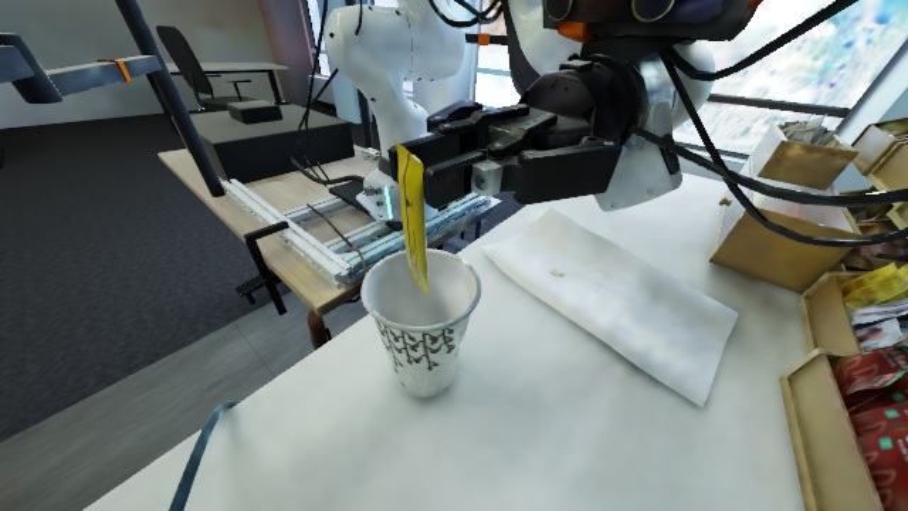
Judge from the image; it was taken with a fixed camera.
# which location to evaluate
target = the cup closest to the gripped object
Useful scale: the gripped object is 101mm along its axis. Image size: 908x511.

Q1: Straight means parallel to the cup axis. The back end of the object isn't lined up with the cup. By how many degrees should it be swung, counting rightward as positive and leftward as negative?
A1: +2°
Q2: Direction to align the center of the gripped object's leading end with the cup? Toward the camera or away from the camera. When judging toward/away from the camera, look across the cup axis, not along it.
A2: away
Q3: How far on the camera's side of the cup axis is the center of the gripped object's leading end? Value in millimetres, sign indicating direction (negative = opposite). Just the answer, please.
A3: 3
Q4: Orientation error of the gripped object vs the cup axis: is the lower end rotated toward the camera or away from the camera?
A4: away
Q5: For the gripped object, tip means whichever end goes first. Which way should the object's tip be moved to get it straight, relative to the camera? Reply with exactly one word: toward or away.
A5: toward
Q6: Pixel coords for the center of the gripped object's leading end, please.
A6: (418, 284)
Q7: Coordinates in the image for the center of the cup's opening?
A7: (422, 283)
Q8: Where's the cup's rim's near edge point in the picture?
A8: (424, 326)
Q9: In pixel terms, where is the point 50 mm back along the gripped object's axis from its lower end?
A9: (413, 229)
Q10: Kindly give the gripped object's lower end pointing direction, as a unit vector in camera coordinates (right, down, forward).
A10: [-0.02, 0.77, 0.64]
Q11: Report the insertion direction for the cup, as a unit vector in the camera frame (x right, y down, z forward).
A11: [-0.05, 0.80, 0.60]
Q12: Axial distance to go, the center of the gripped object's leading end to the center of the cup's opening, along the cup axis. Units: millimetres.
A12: 1 mm
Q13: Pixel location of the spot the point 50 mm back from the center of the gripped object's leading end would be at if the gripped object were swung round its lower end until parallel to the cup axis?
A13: (416, 227)
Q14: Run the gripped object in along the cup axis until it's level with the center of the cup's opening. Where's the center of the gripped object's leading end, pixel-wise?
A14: (418, 285)
